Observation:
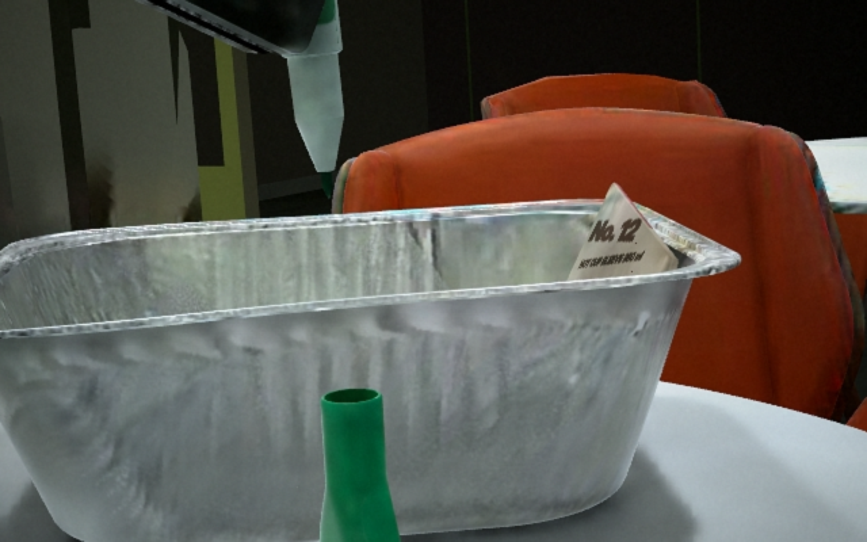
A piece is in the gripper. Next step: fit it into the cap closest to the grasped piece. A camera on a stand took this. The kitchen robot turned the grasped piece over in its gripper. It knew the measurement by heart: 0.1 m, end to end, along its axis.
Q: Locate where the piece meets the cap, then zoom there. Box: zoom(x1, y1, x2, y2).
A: zoom(70, 0, 610, 540)
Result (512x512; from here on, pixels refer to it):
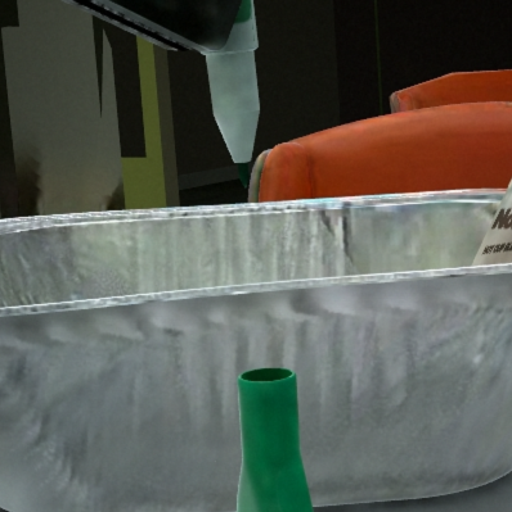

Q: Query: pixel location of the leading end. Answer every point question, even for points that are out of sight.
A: (245, 189)

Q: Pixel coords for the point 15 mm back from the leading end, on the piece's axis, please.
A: (236, 106)

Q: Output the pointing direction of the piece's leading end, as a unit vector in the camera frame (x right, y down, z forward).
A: [0.10, 0.97, 0.21]

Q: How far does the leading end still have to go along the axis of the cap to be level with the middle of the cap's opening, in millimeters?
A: 33.9 mm

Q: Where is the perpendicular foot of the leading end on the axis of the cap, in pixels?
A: (254, 190)

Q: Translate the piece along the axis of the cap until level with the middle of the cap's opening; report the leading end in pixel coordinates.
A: (257, 371)

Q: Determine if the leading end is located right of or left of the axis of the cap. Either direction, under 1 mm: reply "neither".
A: Left

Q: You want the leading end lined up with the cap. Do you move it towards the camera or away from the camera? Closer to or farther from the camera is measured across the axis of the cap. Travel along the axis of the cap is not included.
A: Towards

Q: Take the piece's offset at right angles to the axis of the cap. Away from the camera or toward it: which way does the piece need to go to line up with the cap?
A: toward

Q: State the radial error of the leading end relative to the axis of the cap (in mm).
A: 3.3
